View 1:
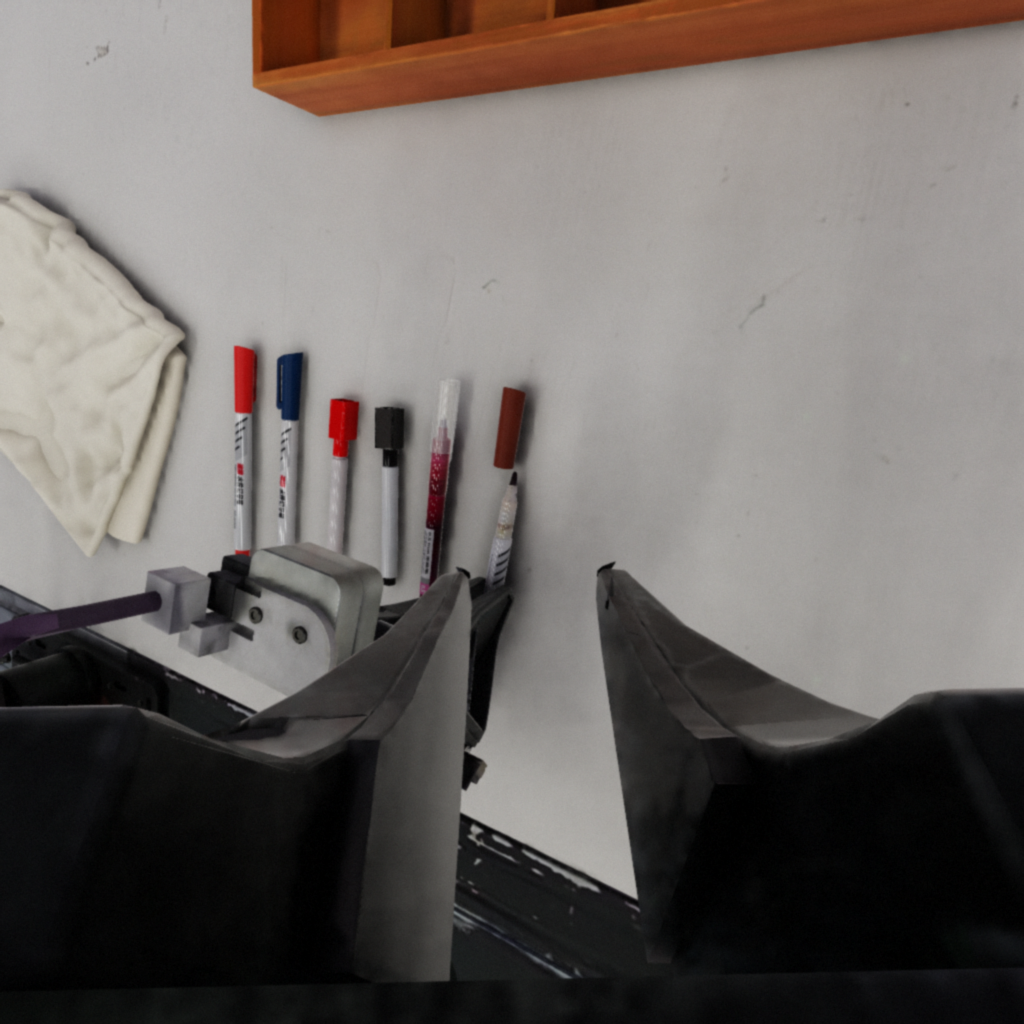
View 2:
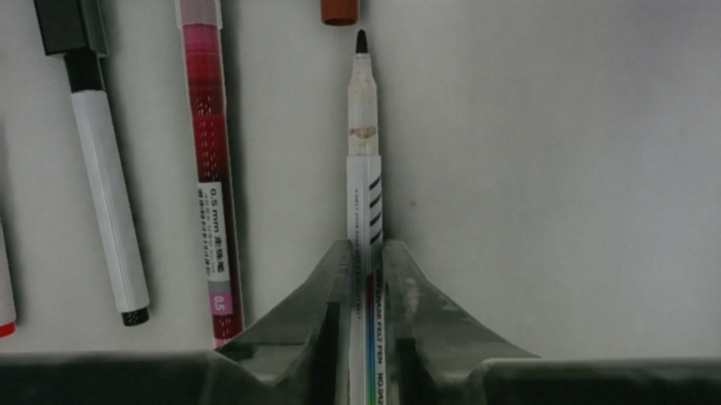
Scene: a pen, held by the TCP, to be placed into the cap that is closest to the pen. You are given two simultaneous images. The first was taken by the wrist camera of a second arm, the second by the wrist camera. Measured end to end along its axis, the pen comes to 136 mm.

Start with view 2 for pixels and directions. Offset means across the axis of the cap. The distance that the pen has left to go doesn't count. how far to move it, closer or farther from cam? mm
closer, 2.7 mm

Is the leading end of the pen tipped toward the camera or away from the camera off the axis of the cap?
Away
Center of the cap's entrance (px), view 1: (503, 466)
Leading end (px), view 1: (515, 471)
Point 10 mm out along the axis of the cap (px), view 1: (500, 485)
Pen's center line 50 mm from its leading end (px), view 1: (498, 561)
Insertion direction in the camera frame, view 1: [0.14, -0.95, -0.27]
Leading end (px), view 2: (361, 29)
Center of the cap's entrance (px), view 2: (340, 22)
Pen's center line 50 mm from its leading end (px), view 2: (364, 201)
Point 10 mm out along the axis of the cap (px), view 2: (341, 58)
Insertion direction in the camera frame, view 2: [-0.02, -0.99, -0.14]
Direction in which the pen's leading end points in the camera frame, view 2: [-0.02, -1.00, -0.07]
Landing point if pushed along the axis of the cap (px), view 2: (361, 23)
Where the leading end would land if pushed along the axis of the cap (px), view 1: (515, 468)

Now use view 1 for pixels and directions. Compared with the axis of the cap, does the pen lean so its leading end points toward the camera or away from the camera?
Away

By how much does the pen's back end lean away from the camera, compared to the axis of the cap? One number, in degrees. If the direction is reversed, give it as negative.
-4

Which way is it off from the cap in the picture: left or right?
Right
